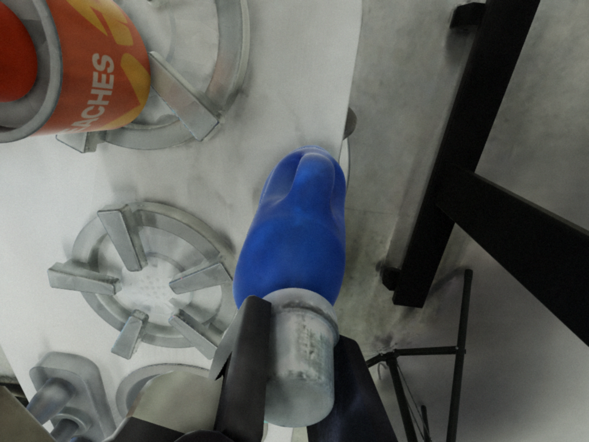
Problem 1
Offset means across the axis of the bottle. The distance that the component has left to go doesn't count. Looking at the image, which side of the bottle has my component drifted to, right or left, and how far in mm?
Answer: Right, 3.8 mm
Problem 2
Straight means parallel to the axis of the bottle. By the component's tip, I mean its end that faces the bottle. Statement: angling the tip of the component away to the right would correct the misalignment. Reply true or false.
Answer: true
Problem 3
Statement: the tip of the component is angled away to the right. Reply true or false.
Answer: false
